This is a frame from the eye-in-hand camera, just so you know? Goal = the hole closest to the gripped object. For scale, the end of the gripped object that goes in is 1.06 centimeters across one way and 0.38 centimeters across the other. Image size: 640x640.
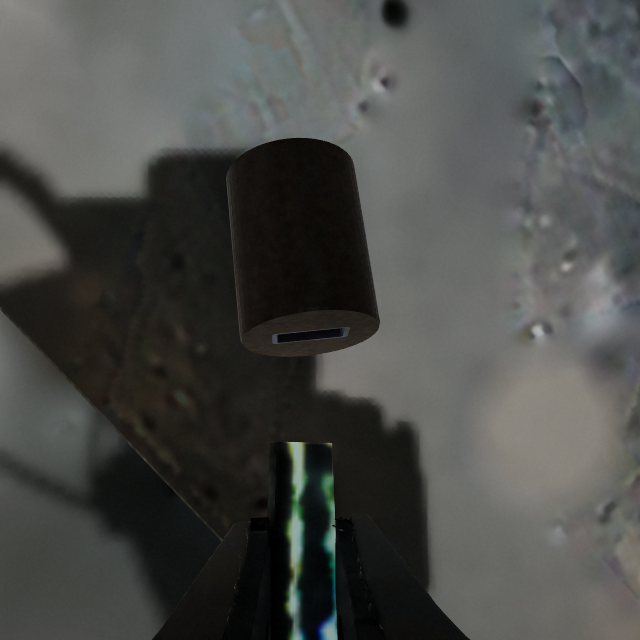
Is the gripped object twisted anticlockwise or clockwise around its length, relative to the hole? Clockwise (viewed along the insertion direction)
clockwise

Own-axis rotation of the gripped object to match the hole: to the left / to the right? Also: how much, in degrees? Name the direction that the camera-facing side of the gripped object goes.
left, 20.4 degrees

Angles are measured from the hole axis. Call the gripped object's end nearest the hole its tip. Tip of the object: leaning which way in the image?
Right

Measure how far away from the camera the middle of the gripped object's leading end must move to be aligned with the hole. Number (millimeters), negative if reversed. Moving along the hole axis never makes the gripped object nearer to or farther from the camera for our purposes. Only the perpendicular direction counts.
+0.5

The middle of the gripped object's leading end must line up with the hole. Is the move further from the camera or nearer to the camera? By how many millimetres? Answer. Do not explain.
further, 0.5 mm

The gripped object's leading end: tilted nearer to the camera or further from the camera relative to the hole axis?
nearer

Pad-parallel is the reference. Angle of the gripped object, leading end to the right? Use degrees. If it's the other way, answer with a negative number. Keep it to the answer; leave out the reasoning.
+0.8

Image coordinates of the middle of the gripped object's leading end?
[301, 443]

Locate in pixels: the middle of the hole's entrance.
[310, 335]

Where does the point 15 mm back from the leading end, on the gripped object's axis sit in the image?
[301, 542]

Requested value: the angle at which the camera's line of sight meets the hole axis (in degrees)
71.7 degrees

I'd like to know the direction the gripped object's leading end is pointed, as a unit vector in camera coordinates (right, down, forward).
[-0.01, -0.96, 0.29]

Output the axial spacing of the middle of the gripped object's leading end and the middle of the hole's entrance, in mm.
17.8 mm

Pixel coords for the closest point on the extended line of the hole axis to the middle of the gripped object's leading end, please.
[324, 440]

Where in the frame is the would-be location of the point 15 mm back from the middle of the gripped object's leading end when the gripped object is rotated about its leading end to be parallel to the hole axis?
[312, 541]

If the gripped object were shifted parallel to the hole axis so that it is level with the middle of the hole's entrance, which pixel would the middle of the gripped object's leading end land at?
[289, 337]
